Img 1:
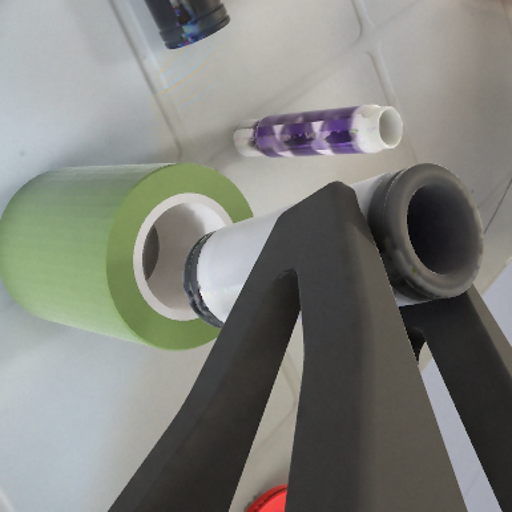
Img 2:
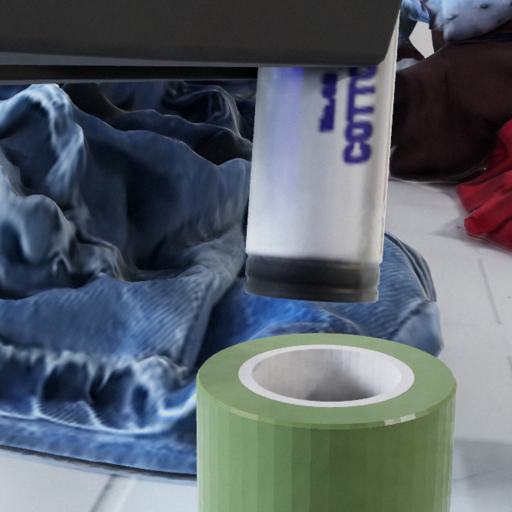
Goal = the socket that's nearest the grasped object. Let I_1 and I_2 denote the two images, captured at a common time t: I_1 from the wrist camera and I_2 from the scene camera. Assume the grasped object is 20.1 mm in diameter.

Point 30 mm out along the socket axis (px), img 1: (286, 266)
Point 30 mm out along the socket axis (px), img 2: (330, 179)
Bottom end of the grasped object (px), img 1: (225, 279)
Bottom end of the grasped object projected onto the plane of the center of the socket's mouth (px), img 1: (187, 274)
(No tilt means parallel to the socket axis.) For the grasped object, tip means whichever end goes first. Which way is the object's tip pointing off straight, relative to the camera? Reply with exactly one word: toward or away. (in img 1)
away
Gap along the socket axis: 13 mm
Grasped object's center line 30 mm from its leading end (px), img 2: (325, 92)
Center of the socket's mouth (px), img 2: (326, 373)
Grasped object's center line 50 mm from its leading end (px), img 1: (406, 236)
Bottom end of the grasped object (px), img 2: (310, 296)
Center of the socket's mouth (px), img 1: (189, 256)
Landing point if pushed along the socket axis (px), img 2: (309, 379)
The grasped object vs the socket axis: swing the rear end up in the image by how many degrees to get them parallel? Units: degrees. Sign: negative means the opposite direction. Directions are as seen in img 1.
-11
